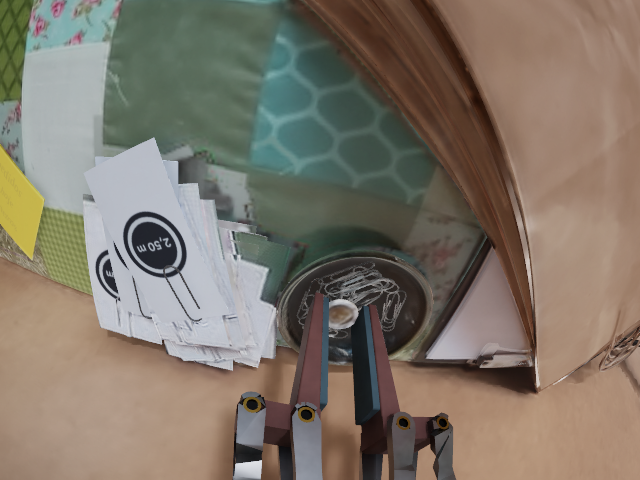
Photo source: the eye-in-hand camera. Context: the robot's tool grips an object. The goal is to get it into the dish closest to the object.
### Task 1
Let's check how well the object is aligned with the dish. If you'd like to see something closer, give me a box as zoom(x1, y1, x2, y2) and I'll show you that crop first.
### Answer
zoom(150, 100, 530, 480)
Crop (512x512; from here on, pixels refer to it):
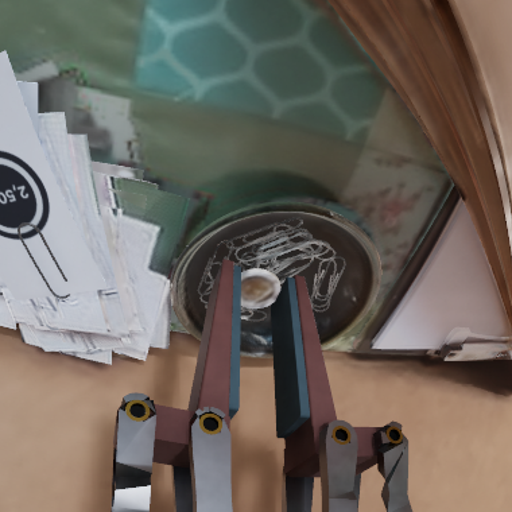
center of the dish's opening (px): (278, 297)
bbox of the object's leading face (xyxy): [231, 268, 280, 305]
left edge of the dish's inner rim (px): (178, 307)
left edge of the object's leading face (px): (231, 290)
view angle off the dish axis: 47°
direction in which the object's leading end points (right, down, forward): [0.01, -0.45, 0.89]
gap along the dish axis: 2.5 mm
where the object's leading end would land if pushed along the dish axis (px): (255, 283)
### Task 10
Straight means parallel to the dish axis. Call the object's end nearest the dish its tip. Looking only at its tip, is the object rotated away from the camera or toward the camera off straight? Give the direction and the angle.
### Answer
Away from the camera, 4°
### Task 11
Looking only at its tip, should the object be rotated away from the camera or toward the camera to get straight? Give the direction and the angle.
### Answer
Toward the camera, 4°
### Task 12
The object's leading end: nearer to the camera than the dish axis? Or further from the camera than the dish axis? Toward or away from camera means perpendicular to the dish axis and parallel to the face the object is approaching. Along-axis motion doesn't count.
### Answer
nearer
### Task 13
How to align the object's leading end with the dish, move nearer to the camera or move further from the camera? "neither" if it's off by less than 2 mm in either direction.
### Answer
further
